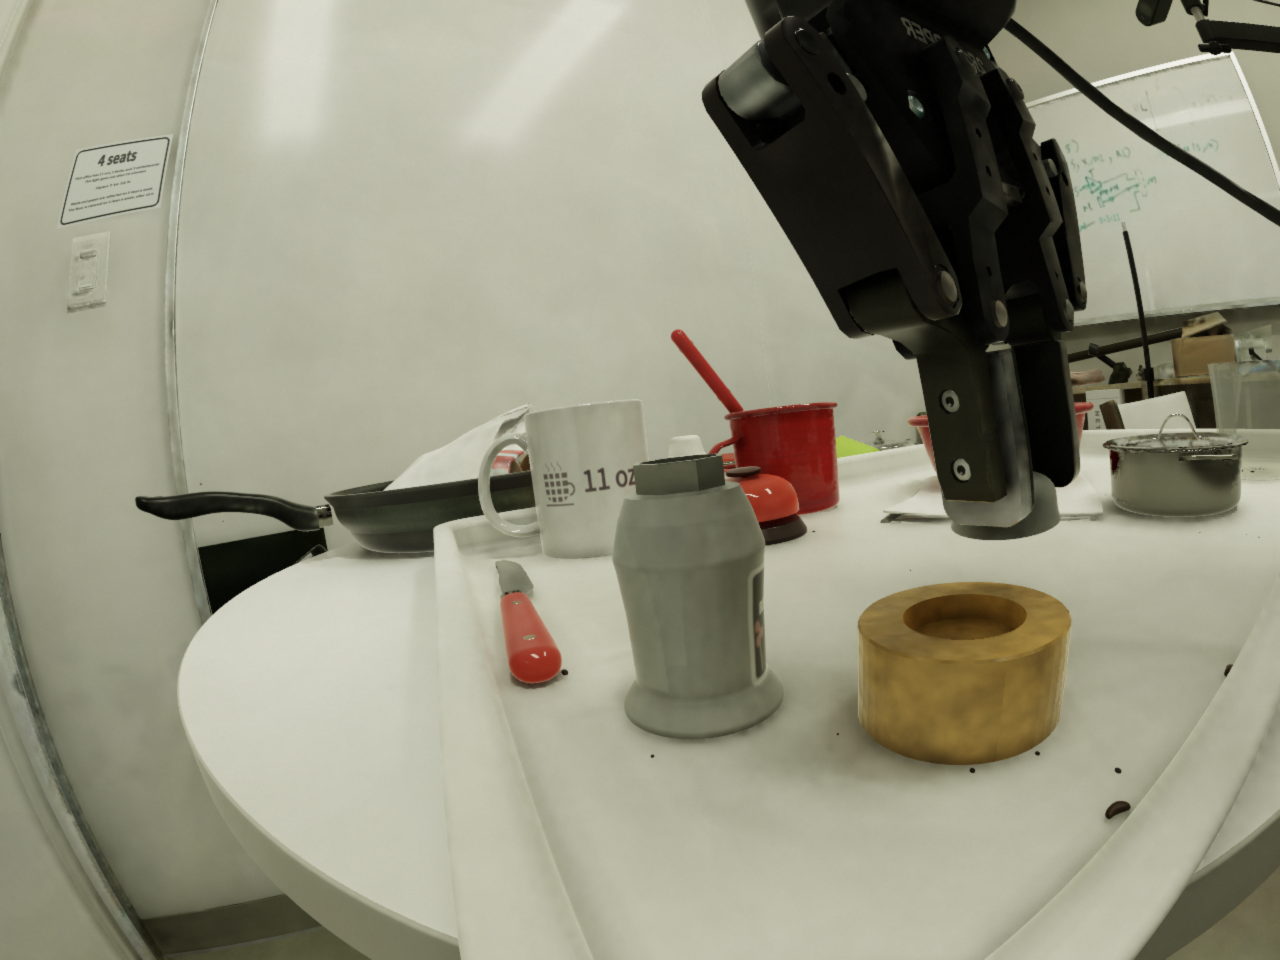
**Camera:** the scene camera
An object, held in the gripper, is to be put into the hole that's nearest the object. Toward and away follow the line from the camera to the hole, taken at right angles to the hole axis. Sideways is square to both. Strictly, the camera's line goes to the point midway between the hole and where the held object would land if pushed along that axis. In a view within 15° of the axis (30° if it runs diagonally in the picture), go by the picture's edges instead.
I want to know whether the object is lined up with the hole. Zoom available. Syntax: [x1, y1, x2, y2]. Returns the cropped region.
[840, 360, 1130, 650]
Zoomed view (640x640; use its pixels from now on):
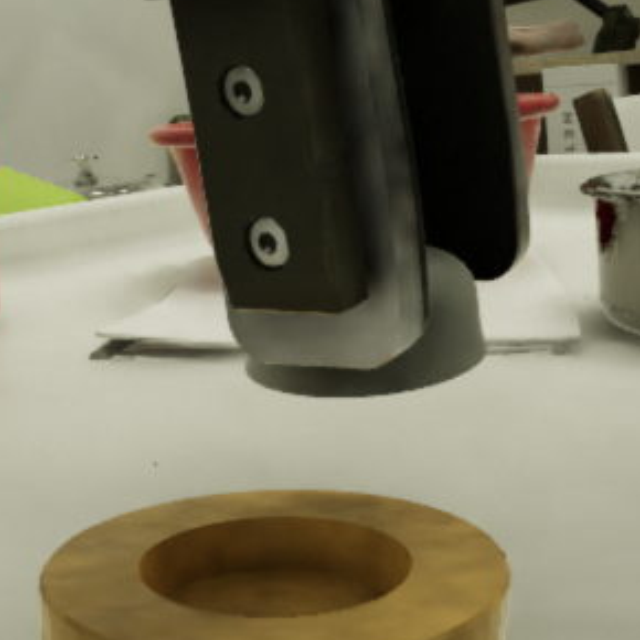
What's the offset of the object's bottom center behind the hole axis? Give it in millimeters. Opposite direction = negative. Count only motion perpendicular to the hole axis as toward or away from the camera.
17
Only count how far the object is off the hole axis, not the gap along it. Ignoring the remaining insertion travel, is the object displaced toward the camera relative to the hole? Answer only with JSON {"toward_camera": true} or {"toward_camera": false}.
{"toward_camera": false}
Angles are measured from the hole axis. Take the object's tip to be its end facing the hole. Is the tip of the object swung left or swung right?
It's swung right.
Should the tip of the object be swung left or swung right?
It should be swung left.
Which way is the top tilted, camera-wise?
Toward the camera.
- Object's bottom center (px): (365, 355)
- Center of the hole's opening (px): (275, 562)
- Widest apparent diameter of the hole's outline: 274 px
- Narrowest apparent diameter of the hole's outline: 101 px
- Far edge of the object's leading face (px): (360, 320)
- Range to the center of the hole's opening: 14.6 cm
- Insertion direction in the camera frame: [0.12, 0.99, 0.09]
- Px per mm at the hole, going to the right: 8.8
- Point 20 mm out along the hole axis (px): (275, 381)
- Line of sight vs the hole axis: 69°
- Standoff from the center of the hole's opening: 19 mm
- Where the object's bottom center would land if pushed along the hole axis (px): (364, 510)
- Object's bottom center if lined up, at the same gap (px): (276, 393)
